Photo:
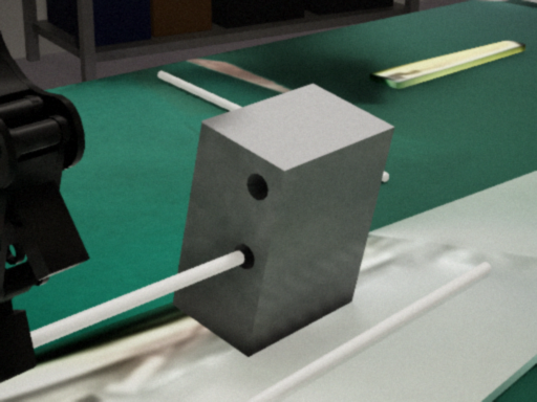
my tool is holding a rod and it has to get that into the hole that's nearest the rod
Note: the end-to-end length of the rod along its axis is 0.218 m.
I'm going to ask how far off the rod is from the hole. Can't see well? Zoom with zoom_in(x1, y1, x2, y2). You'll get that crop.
zoom_in(170, 200, 280, 310)
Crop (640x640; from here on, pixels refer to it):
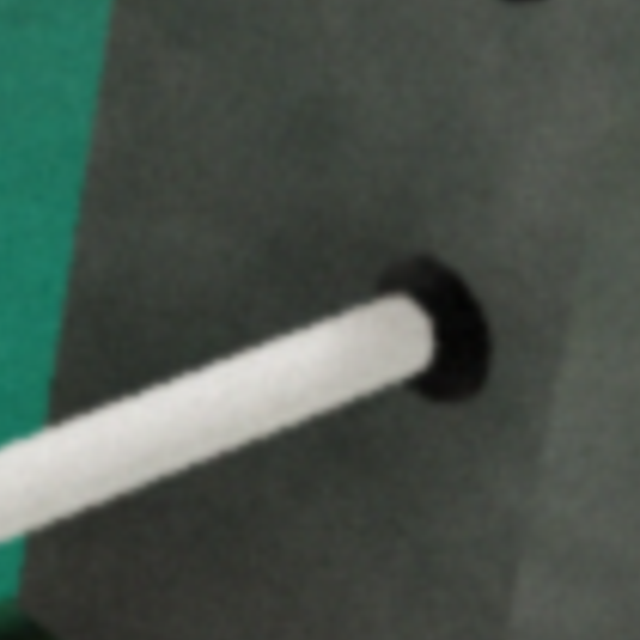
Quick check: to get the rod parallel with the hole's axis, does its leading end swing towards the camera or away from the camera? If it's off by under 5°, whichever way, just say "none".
none
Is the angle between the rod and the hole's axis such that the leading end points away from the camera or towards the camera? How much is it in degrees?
3.7° away
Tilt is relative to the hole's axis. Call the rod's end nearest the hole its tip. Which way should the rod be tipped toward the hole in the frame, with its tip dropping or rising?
rising
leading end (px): [410, 331]
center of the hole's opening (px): [431, 329]
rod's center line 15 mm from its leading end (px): [238, 400]
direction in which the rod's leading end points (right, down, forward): [0.63, -0.23, 0.74]
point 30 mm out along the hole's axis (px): [66, 496]
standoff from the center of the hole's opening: 1.6 mm
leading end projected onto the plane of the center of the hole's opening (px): [429, 322]
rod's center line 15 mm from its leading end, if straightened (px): [230, 412]
